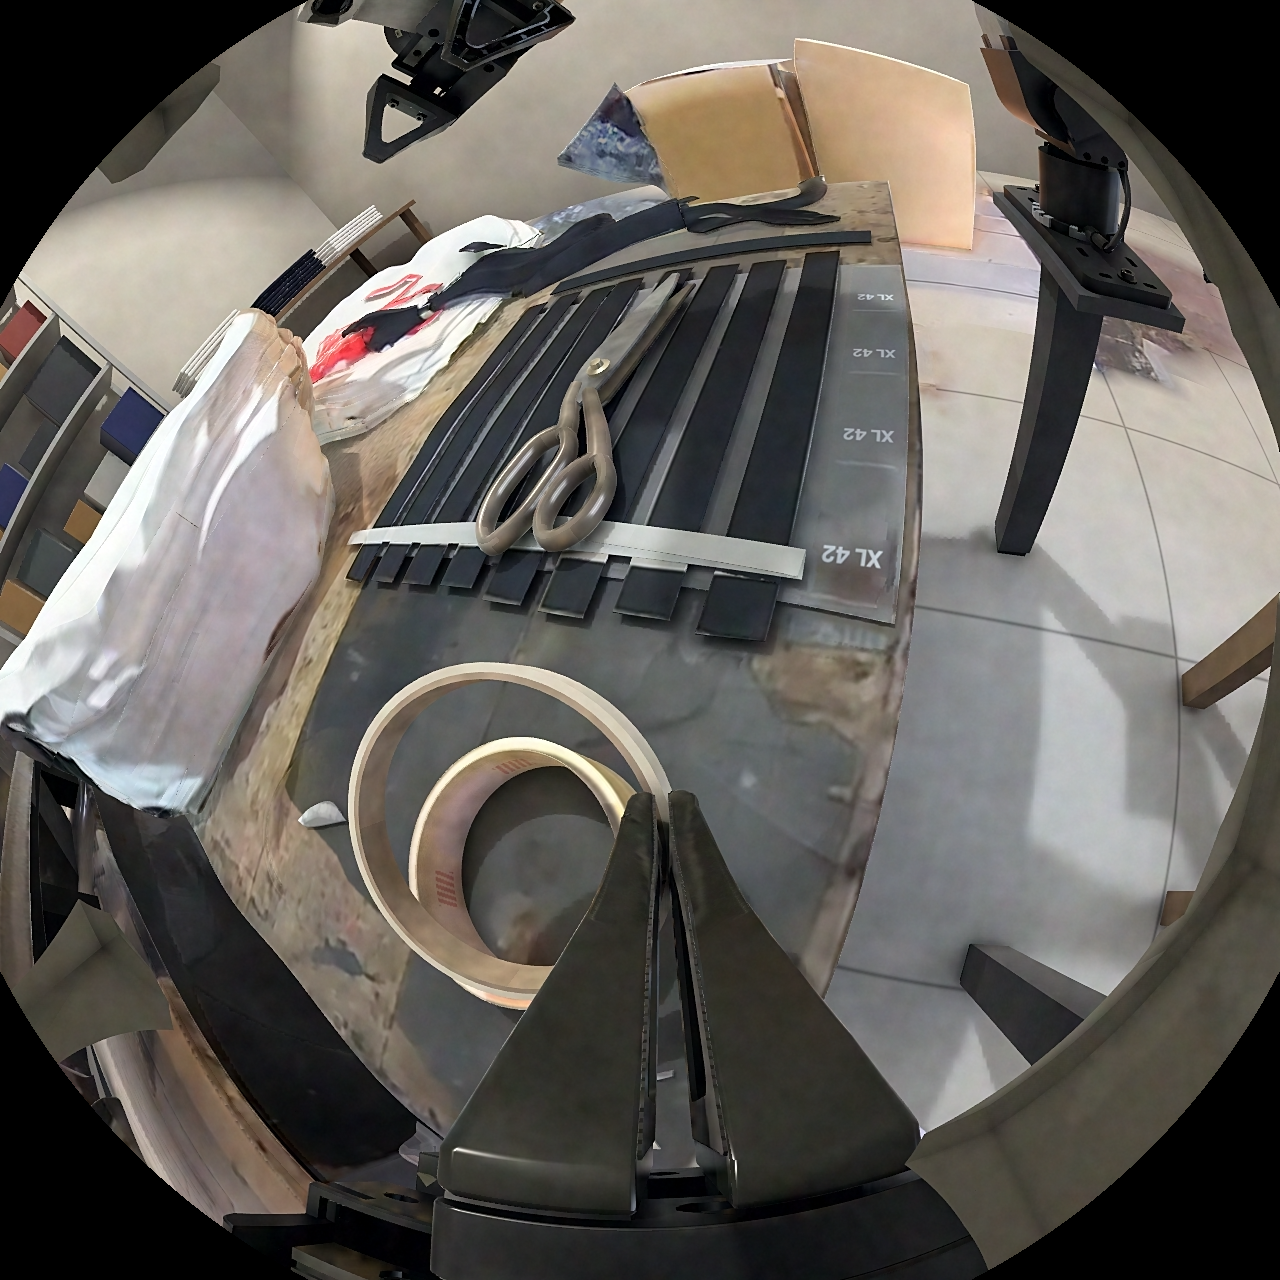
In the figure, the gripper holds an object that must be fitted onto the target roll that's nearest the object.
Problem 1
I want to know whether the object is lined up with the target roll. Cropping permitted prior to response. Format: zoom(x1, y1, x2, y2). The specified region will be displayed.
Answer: zoom(270, 370, 990, 1090)
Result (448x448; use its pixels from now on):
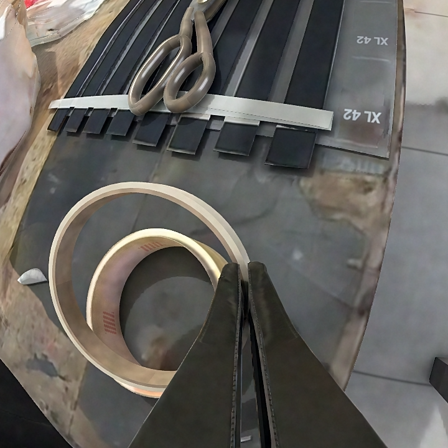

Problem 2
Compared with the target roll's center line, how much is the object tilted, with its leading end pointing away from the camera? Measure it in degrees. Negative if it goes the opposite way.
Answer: 14

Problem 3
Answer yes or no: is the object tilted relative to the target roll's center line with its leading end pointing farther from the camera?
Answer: yes

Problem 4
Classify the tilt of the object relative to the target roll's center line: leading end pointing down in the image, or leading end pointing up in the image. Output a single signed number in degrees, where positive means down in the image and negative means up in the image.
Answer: -21

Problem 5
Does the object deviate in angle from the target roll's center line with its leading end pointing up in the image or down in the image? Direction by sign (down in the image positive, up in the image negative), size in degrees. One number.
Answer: -21

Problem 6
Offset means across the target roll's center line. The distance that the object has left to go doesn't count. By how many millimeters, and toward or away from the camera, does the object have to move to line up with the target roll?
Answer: 21.0 mm away from the camera.

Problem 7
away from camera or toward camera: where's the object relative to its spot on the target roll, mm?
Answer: toward camera, 21.0 mm

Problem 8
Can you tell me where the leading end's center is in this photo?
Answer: [148, 288]

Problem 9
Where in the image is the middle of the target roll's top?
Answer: [144, 312]

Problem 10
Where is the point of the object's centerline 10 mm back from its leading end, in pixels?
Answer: [138, 295]

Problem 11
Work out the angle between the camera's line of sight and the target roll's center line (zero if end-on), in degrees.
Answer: 38°

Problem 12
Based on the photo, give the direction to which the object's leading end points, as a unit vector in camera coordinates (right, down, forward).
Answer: [0.14, 0.08, 0.99]

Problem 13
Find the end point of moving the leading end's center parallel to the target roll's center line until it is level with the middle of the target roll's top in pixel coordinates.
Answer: [180, 293]

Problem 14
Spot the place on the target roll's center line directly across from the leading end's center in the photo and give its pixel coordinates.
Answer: [110, 310]
